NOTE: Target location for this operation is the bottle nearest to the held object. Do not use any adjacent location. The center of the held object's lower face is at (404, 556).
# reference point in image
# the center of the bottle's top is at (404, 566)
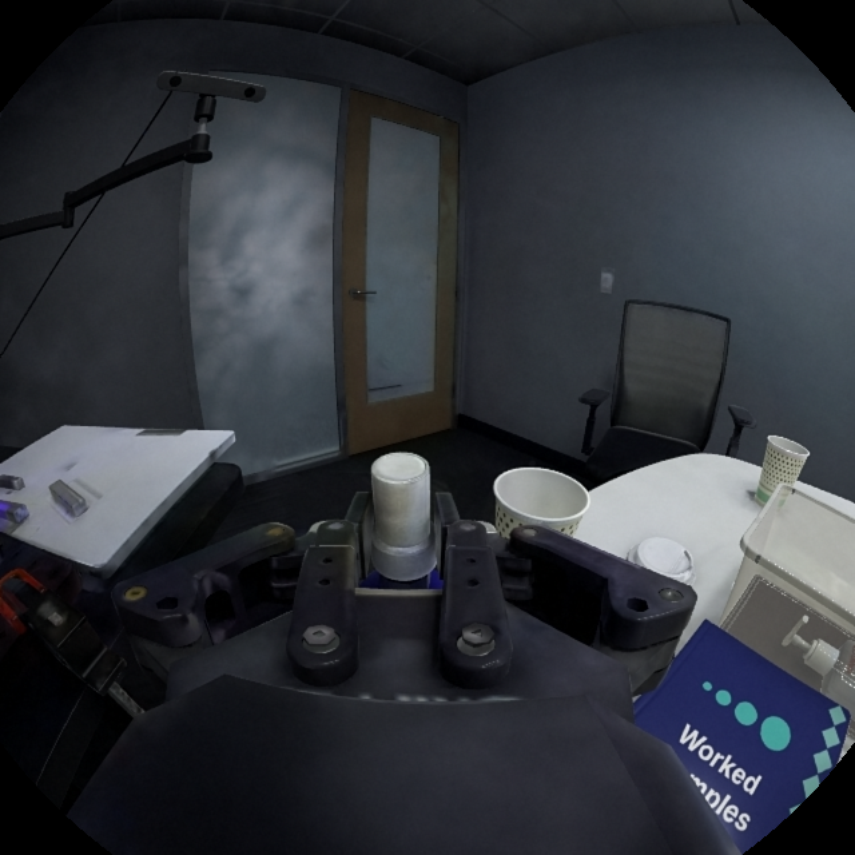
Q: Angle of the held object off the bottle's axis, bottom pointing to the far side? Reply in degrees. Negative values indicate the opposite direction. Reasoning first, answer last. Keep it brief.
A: Bottom at (404, 556)
30 mm back along its center line: (402, 503)
If it were straight, that would be at (403, 499)
The difference has a component of 3.6 px to the near side
At about 1.34 px/mm, that's 3.6 / 1.34 = 2.7 mm
Its back end leans asin(2.7 / 30) = 5° that way, so its bottom points to the far side
So: 5
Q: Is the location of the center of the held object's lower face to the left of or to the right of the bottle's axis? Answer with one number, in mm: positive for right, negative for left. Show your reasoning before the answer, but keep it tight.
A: Bottom at (404, 556), bottle at (404, 566)
Gap along the axis ≈ 5.6 mm
Pushed straight on, it lands at (404, 566)
Its miss has a component of 0.0 px left
Scale that way ≈ 2.25 px/mm
Offset = 0.0 / 2.25 = 0.0 mm
So: 0.0
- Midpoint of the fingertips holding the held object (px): (403, 513)
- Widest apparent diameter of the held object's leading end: 66 px
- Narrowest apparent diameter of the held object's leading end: 46 px
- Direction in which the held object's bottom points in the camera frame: [0.00, 0.90, 0.43]
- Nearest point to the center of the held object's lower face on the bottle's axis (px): (404, 557)
